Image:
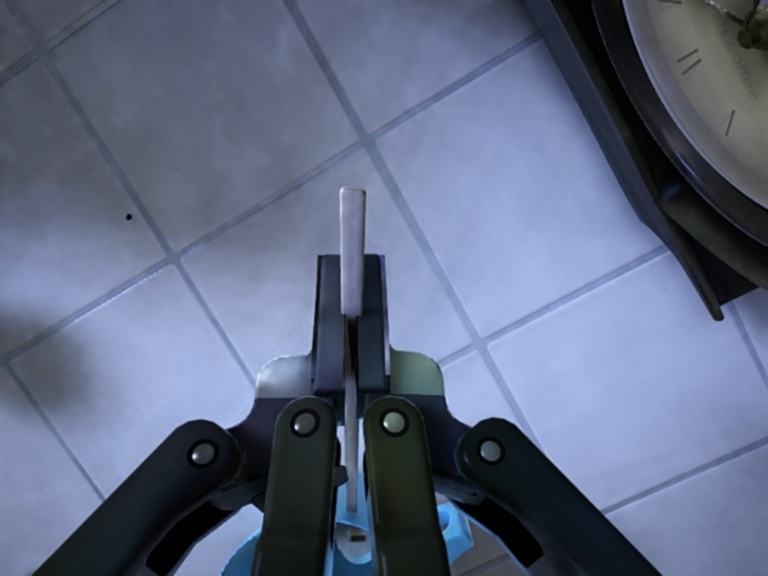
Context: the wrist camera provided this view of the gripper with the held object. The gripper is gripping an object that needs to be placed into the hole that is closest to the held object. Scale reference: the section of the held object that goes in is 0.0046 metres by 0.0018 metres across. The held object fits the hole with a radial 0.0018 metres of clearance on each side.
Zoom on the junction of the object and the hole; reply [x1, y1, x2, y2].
[310, 450, 410, 550]
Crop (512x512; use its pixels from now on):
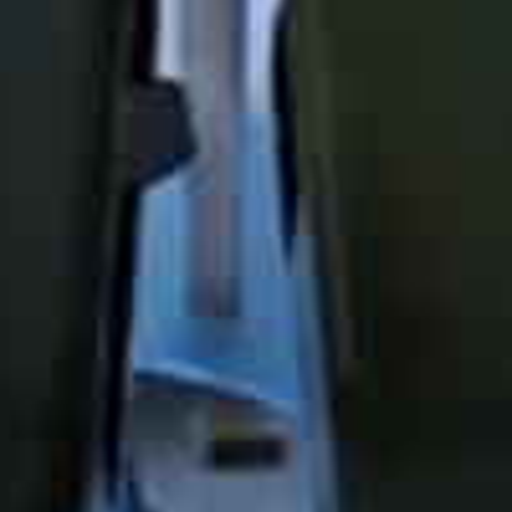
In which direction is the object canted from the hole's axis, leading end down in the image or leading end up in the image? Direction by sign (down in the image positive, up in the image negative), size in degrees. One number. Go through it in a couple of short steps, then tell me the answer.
Leading end at (212, 314)
50 mm back along its center line: (213, 80)
If it were straight, that would be at (160, 178)
The difference has a component of 99.6 px up in the image
At about 15.1 px/mm, that's 99.6 / 15.1 = 6.6 mm
Its tail end leans asin(6.6 / 50) = 8° that way, so its leading end points down in the image
=> 8
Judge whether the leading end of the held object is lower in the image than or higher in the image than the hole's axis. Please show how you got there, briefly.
Leading end at (212, 314), hole at (238, 435)
Gap along the axis ≈ 21.9 mm
Pushed straight in, it lands at (229, 359)
Its miss has a component of 76.0 px up in the image
Scale that way ≈ 12.17 px/mm
Offset = 76.0 / 12.17 = 6.2 mm
=> higher
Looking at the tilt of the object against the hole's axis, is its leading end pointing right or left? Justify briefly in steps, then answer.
Leading end at (212, 314)
50 mm back along its center line: (213, 80)
If it were straight, that would be at (160, 178)
The difference has a component of 49.5 px right
At about 14.62 px/mm, that's 49.5 / 14.62 = 3.4 mm
Its tail end leans asin(3.4 / 50) = 4° that way, so its leading end points left
=> left
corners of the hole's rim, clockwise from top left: (191, 405), (283, 400), (285, 467), (191, 471)
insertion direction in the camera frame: [0.02, 0.54, 0.84]
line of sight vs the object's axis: 17°
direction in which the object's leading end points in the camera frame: [-0.05, 0.64, 0.77]
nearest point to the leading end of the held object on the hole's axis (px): (221, 396)
